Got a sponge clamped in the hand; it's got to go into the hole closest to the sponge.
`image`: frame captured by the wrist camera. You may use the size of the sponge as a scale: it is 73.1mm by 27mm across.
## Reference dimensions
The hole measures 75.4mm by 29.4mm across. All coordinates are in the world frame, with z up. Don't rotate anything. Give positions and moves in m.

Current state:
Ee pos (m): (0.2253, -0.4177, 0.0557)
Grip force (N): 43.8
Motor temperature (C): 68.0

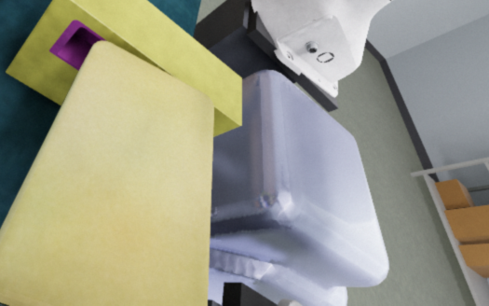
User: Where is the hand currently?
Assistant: (0.2253, -0.4177, 0.0557)
